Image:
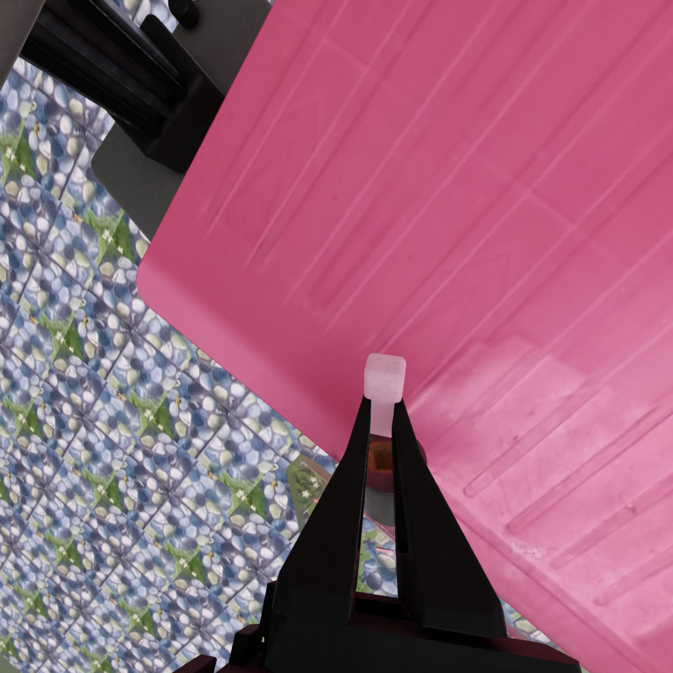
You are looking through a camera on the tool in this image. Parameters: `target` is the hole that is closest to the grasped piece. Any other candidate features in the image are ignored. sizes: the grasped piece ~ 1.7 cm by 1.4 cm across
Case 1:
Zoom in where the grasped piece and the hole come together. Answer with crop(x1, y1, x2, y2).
crop(250, 290, 480, 520)
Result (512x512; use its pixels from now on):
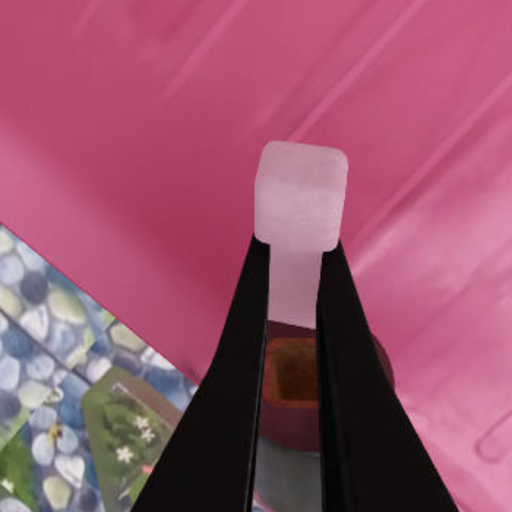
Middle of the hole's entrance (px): [309, 371]
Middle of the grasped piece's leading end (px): [291, 302]
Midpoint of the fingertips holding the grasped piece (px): [294, 240]
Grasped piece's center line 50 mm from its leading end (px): [302, 163]
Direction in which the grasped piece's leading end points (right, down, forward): [0.06, 0.74, 0.67]
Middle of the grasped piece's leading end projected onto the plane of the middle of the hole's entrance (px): [296, 356]
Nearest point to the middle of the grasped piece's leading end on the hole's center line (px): [305, 317]
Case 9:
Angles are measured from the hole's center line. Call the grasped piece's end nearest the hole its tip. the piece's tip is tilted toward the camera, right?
no
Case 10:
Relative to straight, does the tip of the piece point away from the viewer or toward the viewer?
away
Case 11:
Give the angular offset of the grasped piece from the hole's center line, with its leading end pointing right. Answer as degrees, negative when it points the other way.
-5
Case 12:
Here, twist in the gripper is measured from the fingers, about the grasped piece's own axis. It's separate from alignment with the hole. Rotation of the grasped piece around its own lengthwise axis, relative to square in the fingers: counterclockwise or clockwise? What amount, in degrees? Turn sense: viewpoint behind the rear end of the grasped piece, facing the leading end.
Clockwise, 7°
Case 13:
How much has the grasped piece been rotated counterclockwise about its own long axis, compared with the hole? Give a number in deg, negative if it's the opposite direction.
-7
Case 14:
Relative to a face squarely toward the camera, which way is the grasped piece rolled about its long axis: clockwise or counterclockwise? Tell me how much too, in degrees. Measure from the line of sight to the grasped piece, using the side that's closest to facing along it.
Clockwise, 4°
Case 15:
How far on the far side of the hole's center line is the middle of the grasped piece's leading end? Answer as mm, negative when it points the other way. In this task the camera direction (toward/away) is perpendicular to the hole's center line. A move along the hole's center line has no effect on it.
5
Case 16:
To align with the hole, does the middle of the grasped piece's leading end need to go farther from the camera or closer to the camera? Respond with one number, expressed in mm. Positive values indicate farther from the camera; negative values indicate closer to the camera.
-5
